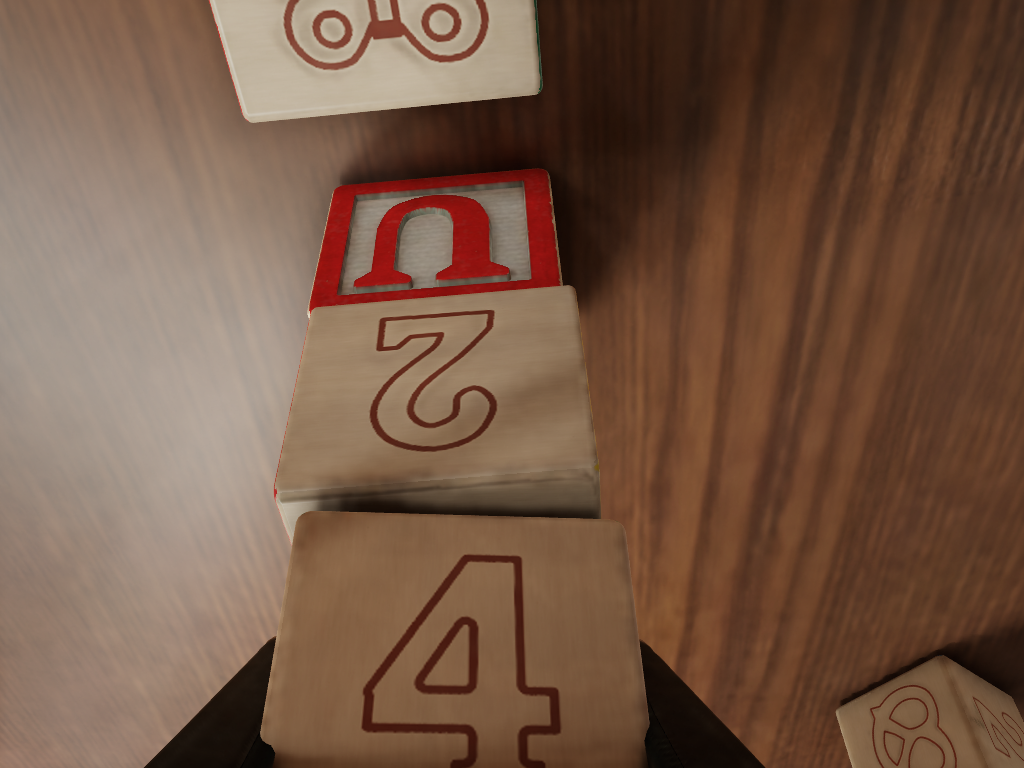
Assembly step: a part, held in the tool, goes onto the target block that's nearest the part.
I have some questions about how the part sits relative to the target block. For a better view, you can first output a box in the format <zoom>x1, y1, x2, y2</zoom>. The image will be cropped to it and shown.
<zoom>130, 138, 760, 768</zoom>
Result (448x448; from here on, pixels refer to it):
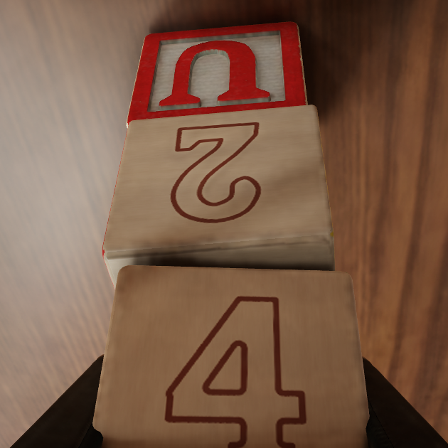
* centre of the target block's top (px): (230, 315)
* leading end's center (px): (233, 329)
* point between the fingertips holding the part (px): (231, 393)
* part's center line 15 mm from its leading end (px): (230, 432)
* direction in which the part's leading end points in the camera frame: [-0.02, -0.71, 0.70]
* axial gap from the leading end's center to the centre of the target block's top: 1 mm
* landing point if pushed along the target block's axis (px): (233, 321)
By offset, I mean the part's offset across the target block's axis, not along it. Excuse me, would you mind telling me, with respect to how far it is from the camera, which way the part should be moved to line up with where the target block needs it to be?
Nearer the camera
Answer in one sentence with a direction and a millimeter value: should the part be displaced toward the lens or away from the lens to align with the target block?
It should be displaced 2 mm toward the lens.
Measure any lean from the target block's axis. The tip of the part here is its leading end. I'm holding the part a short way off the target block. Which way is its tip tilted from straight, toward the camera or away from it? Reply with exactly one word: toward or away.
toward
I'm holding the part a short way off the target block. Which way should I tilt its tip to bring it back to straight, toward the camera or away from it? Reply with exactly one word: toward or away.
away
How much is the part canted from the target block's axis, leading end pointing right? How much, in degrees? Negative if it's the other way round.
0
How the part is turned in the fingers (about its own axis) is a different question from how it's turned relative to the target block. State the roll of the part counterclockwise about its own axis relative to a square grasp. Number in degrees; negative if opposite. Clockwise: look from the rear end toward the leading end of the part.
0
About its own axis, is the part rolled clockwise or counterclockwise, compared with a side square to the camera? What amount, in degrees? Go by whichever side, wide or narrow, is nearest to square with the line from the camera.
clockwise, 1°
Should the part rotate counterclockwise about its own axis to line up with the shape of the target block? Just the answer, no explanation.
yes
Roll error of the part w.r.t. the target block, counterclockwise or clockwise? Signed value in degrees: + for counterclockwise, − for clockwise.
-9
